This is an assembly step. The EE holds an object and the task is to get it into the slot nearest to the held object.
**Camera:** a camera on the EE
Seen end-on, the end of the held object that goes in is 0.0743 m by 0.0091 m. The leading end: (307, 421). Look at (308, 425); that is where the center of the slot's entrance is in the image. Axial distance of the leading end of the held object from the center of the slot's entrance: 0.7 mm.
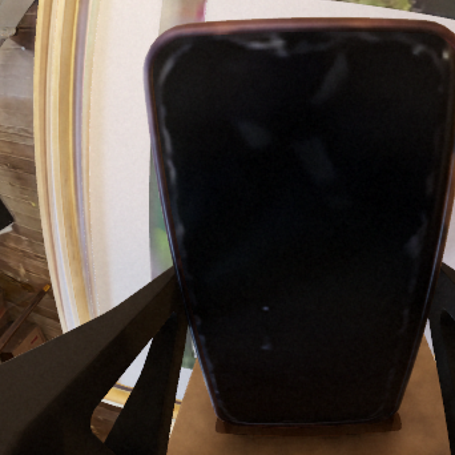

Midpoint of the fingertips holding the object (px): (309, 282)
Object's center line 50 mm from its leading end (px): (308, 351)
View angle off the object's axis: 28.6°
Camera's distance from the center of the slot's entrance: 17.2 cm
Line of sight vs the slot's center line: 34.4°
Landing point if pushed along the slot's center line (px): (307, 422)

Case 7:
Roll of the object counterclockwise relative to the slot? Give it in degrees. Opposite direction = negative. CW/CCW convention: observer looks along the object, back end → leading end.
1.5

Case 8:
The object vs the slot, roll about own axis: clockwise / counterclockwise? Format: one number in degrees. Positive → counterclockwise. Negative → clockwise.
1.5

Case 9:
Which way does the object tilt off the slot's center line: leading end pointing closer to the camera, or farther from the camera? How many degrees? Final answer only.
Farther, 6.5°

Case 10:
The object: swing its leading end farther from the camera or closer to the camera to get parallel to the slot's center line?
Closer

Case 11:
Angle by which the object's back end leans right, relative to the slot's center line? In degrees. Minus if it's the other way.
0.8

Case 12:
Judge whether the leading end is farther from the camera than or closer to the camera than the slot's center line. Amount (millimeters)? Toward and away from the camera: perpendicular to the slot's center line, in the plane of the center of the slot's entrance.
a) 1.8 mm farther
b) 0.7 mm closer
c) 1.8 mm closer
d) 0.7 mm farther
a

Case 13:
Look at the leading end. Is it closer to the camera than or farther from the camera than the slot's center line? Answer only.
Farther
